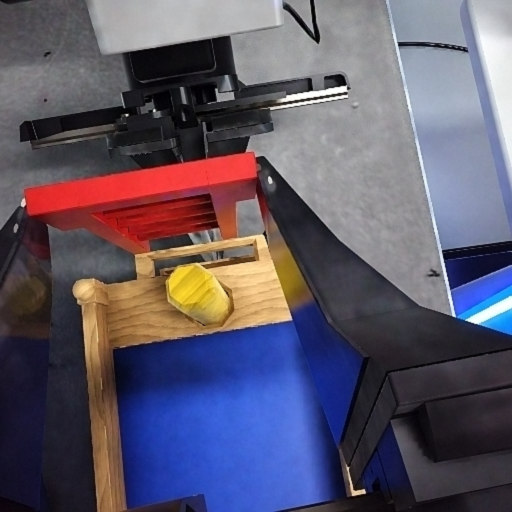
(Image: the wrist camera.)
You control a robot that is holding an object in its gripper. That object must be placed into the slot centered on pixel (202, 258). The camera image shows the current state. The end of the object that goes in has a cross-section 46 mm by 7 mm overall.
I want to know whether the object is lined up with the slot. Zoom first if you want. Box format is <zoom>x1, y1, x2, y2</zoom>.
<zoom>20, 0, 300, 280</zoom>
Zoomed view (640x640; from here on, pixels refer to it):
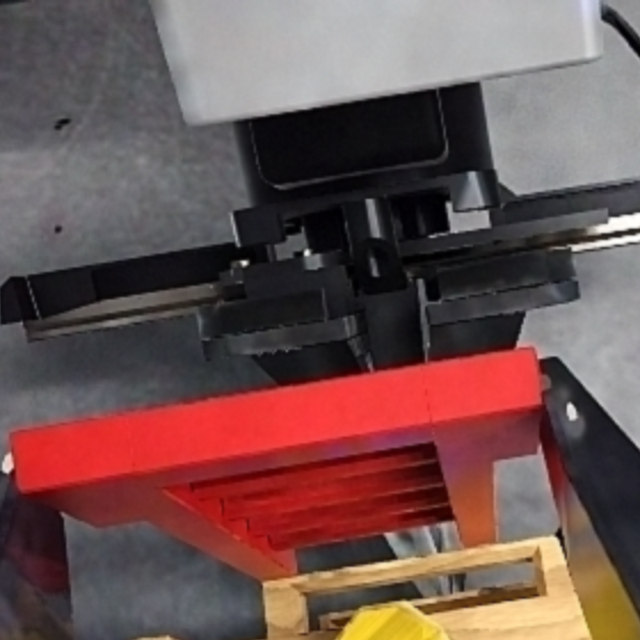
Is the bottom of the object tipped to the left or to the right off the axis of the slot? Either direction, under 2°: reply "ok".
left
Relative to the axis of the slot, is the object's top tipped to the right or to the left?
right
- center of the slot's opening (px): (417, 590)
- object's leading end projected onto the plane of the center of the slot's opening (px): (383, 552)
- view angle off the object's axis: 10°
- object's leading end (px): (380, 548)
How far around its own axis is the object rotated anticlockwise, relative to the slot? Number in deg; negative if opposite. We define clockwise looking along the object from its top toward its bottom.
+1
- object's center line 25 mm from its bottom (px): (364, 528)
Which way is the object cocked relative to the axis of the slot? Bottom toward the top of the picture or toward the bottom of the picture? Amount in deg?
6° up
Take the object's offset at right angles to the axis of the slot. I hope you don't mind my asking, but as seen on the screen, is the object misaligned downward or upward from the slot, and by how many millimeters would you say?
Upward, 7.9 mm
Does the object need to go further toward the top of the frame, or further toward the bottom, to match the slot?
Further toward the bottom
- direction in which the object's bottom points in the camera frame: [-0.03, 0.11, 0.99]
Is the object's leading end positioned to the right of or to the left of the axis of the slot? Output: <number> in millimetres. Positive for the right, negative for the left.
-7.0
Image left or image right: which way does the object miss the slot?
Image left
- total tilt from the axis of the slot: 7°
